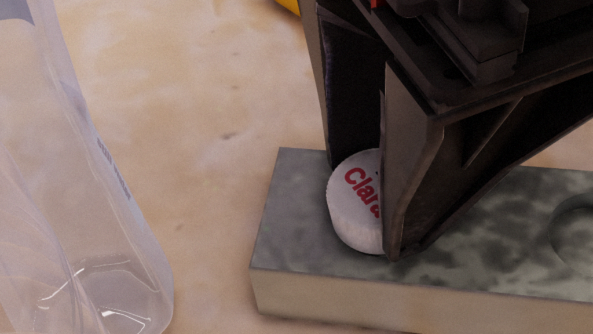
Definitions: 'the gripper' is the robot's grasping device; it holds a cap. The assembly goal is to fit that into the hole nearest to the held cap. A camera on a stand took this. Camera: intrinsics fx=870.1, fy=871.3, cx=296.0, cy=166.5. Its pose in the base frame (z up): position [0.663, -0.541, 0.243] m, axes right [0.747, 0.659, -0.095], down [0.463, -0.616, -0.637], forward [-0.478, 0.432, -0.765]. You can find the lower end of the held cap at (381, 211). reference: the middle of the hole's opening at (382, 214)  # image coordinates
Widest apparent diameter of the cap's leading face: 101 px
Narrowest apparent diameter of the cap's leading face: 82 px
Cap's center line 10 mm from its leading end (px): (377, 192)
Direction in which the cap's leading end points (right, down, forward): [0.19, 0.60, 0.77]
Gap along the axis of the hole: 1.8 mm
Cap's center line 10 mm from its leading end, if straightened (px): (380, 191)
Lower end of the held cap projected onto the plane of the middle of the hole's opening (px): (381, 214)
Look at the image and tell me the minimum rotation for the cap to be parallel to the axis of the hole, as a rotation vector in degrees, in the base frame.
[-5, 3, 0]
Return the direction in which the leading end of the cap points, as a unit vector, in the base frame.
[0.05, 0.09, -0.99]
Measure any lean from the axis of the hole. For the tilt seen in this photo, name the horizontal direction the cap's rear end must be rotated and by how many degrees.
Right, 6°
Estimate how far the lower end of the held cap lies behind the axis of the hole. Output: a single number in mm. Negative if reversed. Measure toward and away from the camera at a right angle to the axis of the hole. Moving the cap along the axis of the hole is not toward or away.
-0.1
